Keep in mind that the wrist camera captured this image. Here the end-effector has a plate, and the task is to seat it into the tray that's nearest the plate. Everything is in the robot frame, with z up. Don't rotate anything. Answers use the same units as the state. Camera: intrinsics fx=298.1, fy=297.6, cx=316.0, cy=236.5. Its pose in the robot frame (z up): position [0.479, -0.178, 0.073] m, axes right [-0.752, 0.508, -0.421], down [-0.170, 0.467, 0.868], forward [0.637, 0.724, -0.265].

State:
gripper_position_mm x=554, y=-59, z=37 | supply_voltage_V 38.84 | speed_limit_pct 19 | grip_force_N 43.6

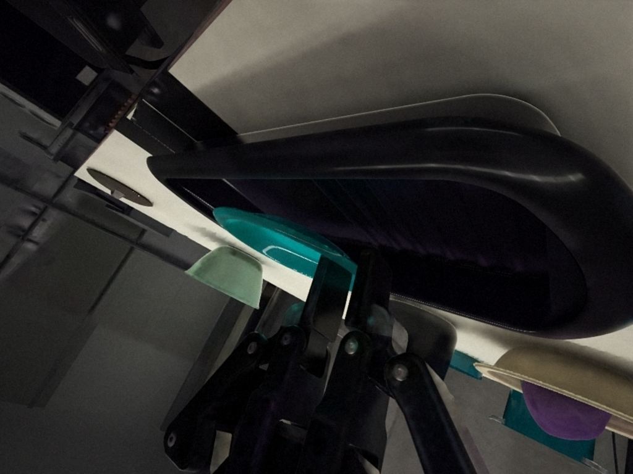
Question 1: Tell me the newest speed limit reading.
19%

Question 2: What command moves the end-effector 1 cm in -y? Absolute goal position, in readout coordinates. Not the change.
x=554, y=-69, z=37
